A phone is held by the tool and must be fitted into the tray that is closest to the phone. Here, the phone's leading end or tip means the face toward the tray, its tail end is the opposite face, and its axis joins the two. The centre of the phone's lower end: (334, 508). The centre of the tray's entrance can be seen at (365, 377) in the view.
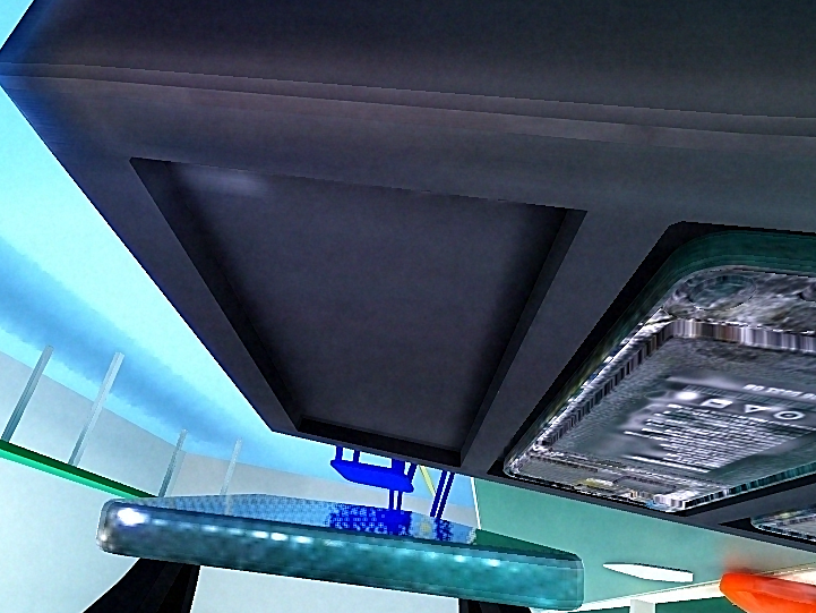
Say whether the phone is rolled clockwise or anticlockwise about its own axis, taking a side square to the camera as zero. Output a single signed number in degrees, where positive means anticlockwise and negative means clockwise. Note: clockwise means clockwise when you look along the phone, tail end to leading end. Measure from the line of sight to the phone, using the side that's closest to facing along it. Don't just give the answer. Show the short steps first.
Across its leading end, its midline runs from (216, 494) to (456, 522)
Square to the camera, that would run from (216, 494) to (456, 522)
So it's rolled about 0°
=> 0
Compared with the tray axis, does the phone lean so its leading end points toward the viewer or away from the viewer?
toward
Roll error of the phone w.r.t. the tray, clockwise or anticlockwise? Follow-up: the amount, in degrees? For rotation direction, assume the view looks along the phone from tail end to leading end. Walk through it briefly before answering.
Across its leading end, its midline runs from (216, 494) to (456, 522)
Matched to the tray, that would run from (222, 494) to (459, 523)
So it's rolled about 9° clockwise
=> clockwise, 9°
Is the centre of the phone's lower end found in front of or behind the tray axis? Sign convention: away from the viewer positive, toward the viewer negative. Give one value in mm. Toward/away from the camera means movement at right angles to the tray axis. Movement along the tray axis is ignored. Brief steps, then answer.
Leading end at (334, 508), tray at (365, 377)
Gap along the axis ≈ 46.8 mm
Pushed straight in, it lands at (366, 373)
Its miss has a component of 4.3 px toward the viewer
Scale that way ≈ 1.14 px/mm
Offset = 4.3 / 1.14 = 3.8 mm
=> -3.8
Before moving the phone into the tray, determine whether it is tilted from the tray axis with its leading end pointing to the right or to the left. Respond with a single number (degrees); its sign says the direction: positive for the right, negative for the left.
-8
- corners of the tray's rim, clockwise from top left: (128, 157), (600, 188), (460, 466), (297, 432)
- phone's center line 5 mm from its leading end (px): (332, 524)
